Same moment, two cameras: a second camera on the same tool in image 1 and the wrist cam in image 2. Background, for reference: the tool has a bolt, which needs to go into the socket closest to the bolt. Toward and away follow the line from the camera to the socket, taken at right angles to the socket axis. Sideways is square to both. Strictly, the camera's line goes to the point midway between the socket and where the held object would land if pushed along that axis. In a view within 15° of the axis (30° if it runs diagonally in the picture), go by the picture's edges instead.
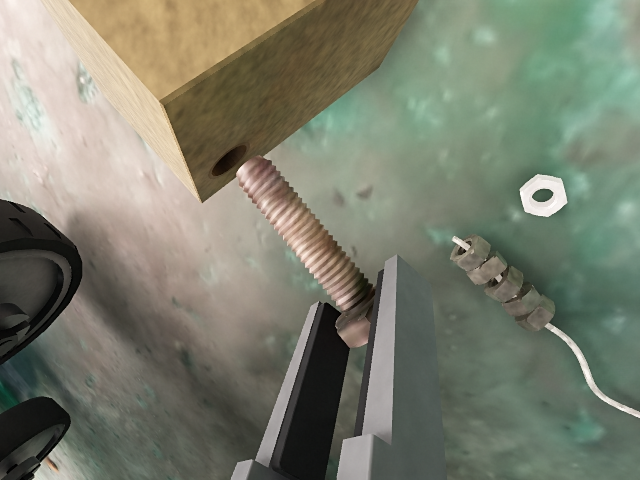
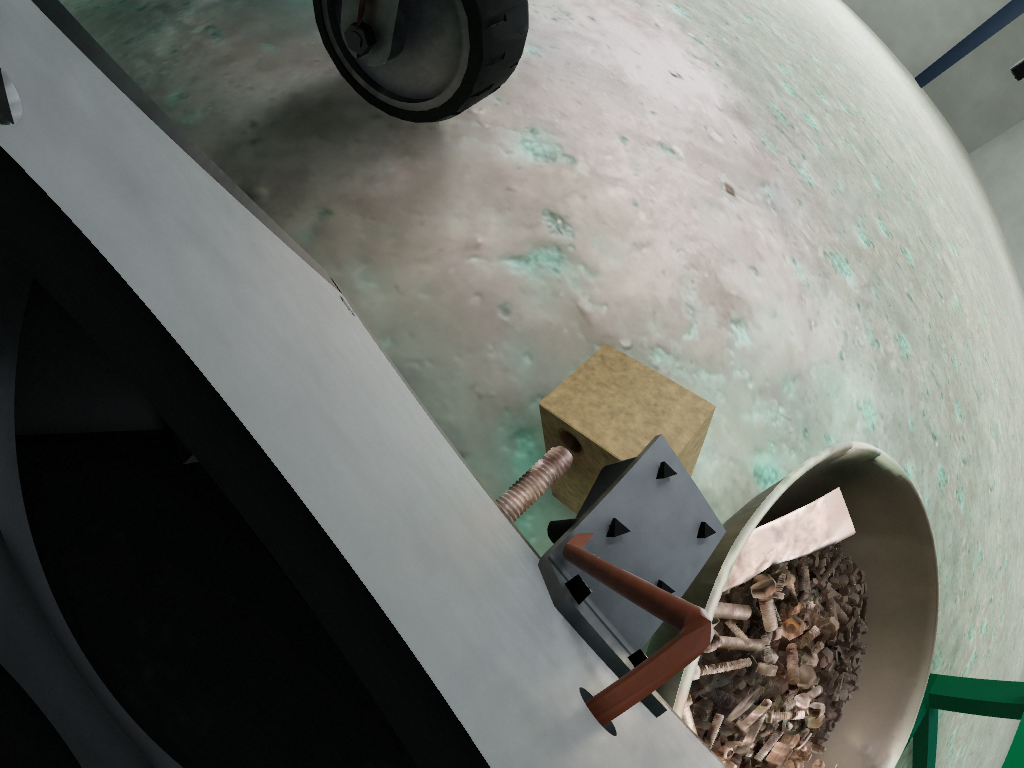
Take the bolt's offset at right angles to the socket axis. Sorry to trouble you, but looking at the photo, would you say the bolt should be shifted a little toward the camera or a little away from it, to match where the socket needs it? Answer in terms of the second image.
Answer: toward

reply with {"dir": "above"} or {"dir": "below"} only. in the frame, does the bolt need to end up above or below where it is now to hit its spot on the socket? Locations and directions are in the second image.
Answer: {"dir": "above"}

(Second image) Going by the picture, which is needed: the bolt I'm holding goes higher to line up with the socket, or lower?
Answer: higher

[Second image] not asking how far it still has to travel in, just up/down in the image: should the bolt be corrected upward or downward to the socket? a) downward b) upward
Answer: b

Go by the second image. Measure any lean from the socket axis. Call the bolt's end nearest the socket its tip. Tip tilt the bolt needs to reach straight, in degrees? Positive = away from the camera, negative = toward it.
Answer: -3°
